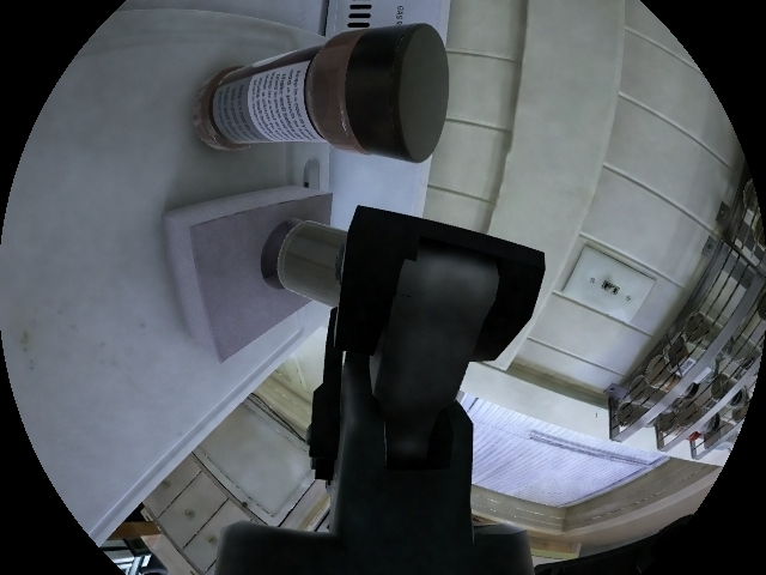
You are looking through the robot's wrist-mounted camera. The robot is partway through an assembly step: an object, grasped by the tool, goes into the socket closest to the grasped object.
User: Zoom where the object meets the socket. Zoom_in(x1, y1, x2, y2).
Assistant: zoom_in(220, 160, 370, 310)
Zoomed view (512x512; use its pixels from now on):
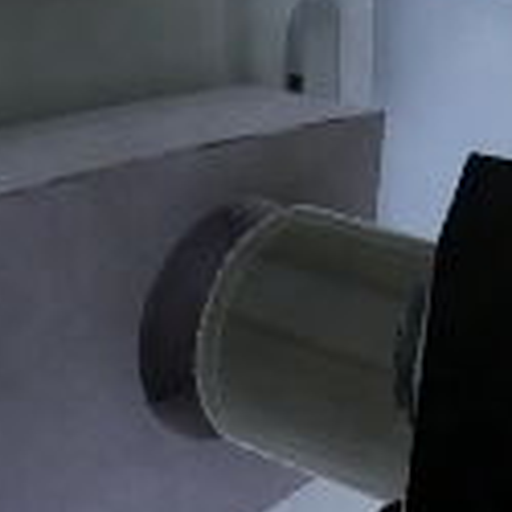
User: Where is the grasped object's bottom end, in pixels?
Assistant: (259, 319)
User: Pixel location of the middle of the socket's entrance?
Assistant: (233, 321)
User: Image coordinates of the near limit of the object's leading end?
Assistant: (201, 296)
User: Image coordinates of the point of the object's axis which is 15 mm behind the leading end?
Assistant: (330, 344)
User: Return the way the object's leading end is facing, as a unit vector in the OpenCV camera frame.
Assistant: [-0.93, -0.33, 0.17]
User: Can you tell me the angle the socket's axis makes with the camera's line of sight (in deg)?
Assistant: 50 degrees
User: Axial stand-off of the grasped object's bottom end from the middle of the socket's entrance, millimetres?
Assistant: 3.6 mm
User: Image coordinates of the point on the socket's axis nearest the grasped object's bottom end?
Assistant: (247, 327)
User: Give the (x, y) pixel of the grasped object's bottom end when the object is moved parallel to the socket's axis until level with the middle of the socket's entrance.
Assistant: (244, 314)
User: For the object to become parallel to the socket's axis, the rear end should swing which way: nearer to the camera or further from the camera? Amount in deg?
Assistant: nearer, 9 degrees
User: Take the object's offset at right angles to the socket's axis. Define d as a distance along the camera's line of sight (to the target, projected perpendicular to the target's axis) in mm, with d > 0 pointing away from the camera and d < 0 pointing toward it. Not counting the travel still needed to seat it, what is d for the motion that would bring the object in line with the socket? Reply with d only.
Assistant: -2.3
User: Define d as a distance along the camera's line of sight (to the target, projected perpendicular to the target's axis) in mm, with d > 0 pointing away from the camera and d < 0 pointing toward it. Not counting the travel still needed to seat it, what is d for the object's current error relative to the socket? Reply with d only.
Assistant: 2.3
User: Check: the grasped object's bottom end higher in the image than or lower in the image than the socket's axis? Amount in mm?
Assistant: higher, 2.0 mm
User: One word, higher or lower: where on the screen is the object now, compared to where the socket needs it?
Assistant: higher
